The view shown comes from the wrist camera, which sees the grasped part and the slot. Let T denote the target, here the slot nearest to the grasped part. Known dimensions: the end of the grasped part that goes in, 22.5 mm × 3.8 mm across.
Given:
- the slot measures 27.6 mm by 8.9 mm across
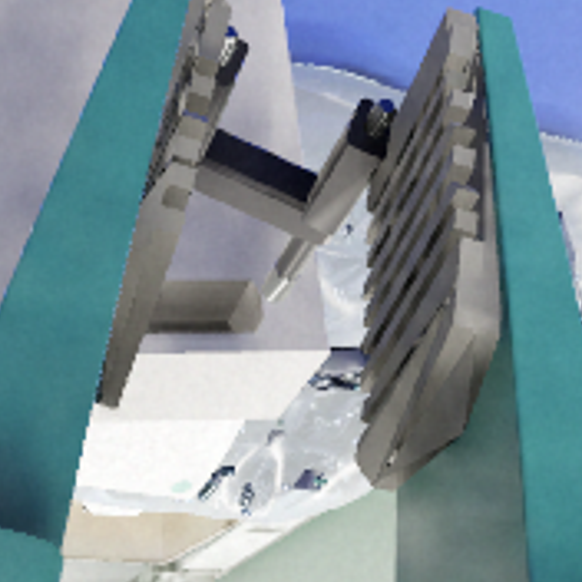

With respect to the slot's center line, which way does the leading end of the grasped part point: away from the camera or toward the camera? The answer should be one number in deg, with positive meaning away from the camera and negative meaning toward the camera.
-1
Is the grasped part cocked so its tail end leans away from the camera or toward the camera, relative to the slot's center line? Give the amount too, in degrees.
Away, 1 deg
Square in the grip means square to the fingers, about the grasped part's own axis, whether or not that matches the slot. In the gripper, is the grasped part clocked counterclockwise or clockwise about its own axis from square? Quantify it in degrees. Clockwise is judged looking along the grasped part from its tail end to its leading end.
Clockwise, 11 deg
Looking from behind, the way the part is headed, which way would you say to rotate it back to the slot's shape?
Counterclockwise.
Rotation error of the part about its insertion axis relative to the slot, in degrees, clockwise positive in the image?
+27
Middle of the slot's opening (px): [175, 306]
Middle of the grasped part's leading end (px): [211, 267]
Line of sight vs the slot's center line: 25 deg
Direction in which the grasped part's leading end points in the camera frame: [-0.27, 0.54, 0.80]
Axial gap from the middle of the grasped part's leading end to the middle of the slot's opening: 16 mm
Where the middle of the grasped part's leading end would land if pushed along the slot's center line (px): [191, 310]
